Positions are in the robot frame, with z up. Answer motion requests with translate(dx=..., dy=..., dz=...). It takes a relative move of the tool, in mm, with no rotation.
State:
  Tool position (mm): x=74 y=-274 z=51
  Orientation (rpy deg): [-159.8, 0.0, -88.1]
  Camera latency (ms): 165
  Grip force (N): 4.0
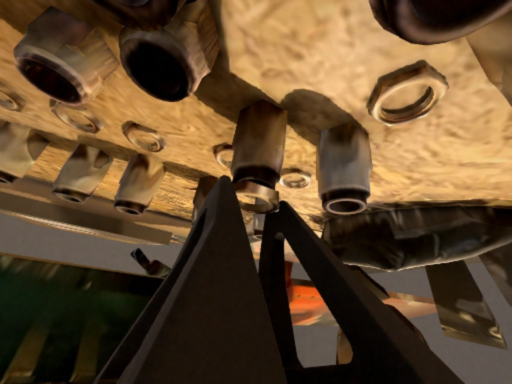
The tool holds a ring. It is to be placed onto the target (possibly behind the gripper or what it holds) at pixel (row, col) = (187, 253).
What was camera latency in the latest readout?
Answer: 165 ms

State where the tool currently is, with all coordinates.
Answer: x=74 y=-274 z=51

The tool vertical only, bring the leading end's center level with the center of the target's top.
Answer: translate(dx=0, dy=0, dz=-7)
